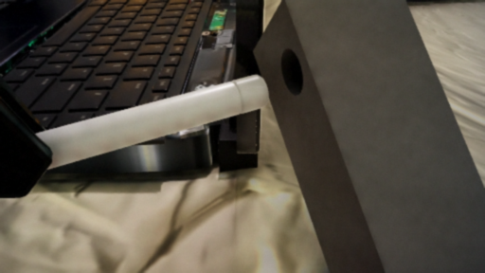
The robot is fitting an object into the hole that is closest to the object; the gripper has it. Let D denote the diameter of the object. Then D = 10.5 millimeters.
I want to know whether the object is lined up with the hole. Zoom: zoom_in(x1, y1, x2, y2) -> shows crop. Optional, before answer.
zoom_in(130, 0, 340, 210)
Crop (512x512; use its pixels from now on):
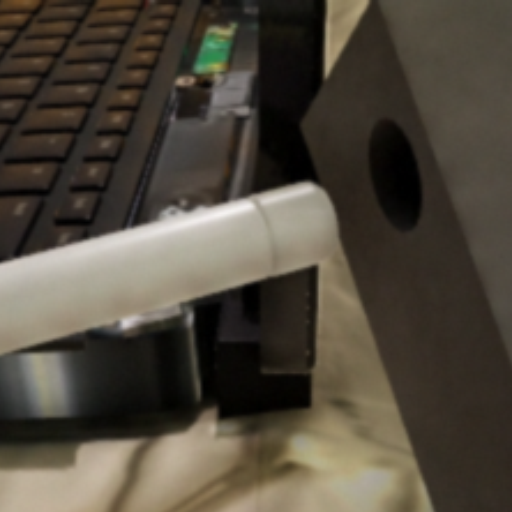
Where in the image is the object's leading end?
x=326, y=218
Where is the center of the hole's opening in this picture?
x=394, y=175
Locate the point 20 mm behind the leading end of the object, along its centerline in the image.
x=179, y=259
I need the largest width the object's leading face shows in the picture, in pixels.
80
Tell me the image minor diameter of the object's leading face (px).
28
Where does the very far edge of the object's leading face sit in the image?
x=313, y=221
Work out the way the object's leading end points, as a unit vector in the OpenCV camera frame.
[0.92, -0.28, 0.28]
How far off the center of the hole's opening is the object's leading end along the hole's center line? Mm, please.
8.8 mm
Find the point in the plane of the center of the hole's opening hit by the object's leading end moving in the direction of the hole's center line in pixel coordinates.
x=387, y=203
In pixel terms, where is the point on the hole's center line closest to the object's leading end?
x=331, y=190
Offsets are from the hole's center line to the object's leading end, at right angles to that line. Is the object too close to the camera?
No.
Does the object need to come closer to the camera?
Yes.
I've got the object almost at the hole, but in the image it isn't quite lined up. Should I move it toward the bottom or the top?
top
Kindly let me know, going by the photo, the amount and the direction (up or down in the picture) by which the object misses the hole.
Down, 3.2 mm
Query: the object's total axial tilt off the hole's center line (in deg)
1.7
